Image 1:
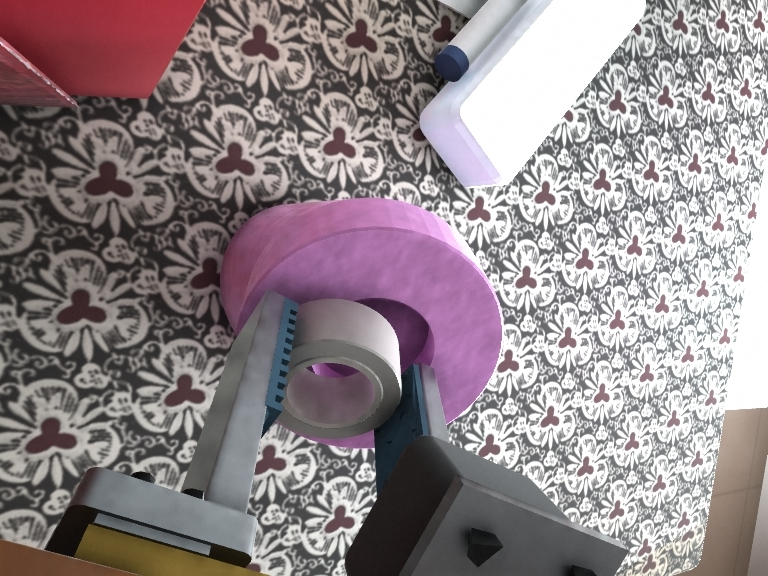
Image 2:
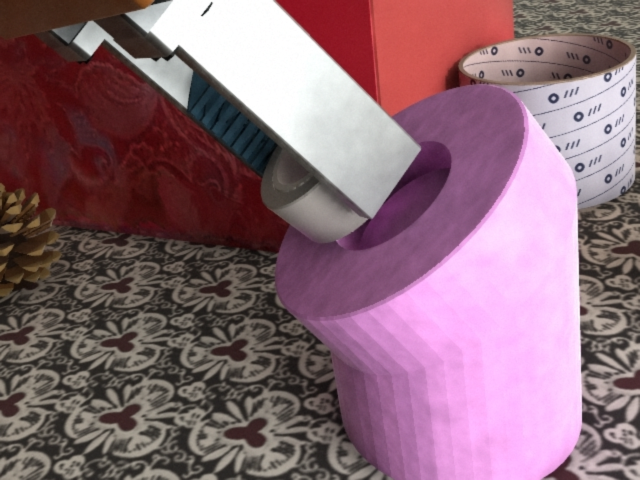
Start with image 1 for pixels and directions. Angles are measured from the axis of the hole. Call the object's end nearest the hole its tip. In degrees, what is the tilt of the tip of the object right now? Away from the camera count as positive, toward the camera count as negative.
-6°
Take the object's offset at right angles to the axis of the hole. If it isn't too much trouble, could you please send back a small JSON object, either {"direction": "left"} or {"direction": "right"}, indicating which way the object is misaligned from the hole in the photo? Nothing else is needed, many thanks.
{"direction": "left"}
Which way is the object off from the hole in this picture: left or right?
left
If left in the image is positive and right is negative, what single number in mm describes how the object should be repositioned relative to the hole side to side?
-11.9 mm
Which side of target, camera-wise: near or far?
Near.
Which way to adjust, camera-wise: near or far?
Far.
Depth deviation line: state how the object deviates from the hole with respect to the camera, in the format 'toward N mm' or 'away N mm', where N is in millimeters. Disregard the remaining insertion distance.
toward 5.4 mm
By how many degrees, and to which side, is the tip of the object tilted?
4° to the right
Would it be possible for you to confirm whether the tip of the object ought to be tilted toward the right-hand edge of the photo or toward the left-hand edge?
It ought to be tilted toward the left-hand edge.
